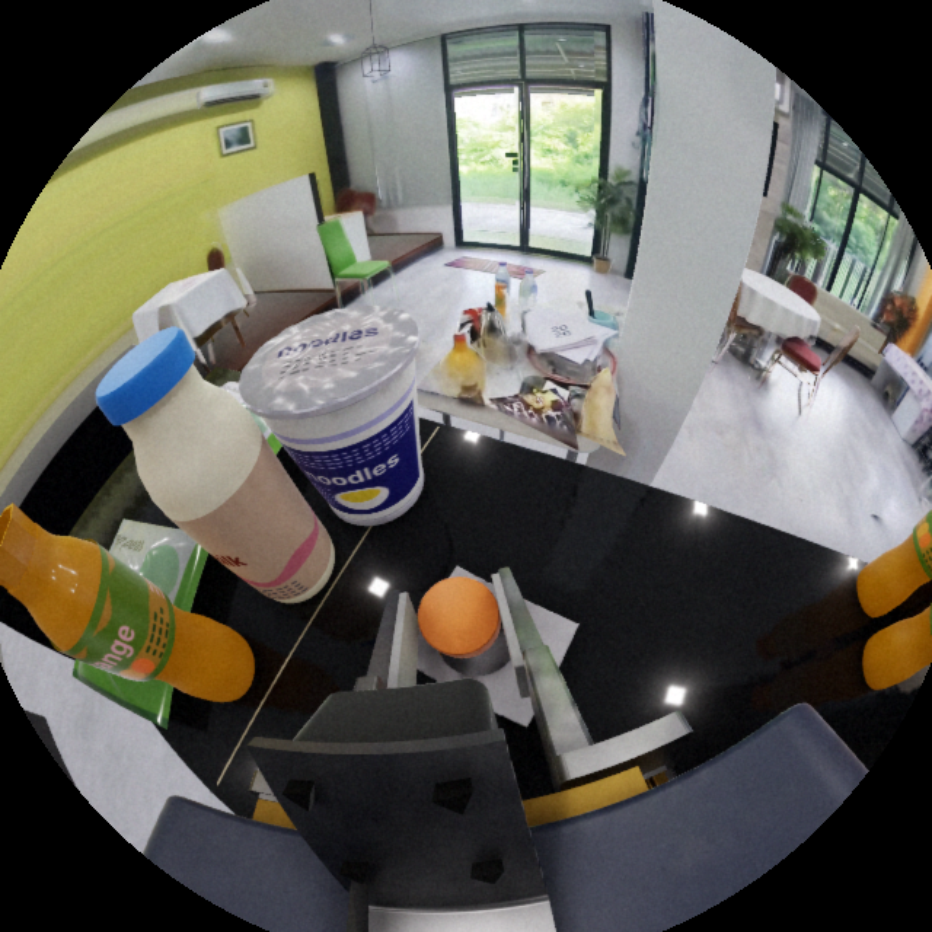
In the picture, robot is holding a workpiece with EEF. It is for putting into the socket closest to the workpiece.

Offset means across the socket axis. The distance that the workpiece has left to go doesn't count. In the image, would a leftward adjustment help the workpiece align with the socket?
No
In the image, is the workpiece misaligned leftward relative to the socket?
Yes
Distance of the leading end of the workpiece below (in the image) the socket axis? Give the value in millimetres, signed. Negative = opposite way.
-5.6
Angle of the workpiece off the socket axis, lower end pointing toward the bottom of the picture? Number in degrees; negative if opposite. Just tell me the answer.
-4.8
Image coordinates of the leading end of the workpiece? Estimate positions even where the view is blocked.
(463, 622)
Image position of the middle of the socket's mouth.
(476, 636)
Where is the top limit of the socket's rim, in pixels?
(476, 598)
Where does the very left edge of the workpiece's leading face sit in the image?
(426, 622)
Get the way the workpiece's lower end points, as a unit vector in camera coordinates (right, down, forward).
[0.11, 0.57, 0.82]
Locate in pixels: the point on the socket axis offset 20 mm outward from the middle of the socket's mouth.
(475, 626)
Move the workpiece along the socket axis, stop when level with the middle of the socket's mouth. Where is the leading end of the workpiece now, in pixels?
(463, 624)
